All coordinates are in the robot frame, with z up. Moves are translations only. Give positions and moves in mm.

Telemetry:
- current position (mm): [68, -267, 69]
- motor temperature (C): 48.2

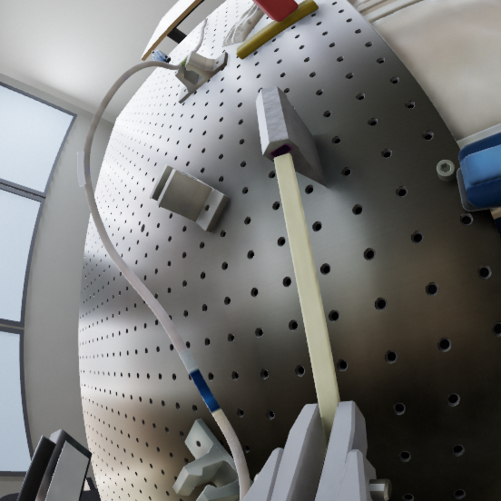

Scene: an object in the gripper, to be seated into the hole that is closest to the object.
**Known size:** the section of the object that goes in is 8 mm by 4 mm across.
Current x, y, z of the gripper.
[68, -267, 69]
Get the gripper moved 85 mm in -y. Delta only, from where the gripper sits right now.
[0, -85, 0]
